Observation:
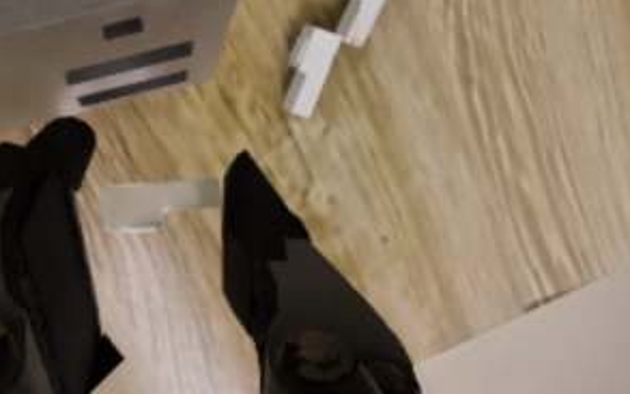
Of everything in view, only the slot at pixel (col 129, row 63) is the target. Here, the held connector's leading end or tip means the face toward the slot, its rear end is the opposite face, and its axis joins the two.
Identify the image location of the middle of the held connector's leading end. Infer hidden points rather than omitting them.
[158, 182]
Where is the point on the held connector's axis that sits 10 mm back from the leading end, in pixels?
[162, 227]
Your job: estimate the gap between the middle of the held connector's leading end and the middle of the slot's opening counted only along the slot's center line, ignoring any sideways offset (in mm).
23.3
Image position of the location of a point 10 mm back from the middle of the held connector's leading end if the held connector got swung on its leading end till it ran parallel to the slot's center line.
[169, 226]
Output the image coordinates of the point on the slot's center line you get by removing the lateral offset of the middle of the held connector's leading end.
[157, 174]
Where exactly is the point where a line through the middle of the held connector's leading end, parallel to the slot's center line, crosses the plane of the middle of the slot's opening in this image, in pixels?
[133, 83]
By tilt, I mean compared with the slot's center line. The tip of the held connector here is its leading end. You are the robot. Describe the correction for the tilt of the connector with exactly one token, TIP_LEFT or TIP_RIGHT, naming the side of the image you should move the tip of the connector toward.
TIP_LEFT
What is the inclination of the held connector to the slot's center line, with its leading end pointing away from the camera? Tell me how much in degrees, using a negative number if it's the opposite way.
-9
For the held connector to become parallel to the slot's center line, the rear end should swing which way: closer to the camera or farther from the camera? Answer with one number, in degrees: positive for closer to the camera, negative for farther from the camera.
+9
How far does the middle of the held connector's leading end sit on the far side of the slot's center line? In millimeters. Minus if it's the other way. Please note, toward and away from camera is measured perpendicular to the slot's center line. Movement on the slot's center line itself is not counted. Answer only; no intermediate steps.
+15.3
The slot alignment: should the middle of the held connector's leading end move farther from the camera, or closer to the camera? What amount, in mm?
15.3 mm closer
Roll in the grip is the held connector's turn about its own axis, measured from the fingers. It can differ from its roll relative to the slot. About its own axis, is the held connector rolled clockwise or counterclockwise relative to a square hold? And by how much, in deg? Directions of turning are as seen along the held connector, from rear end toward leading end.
1° clockwise
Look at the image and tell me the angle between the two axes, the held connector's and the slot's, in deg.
13
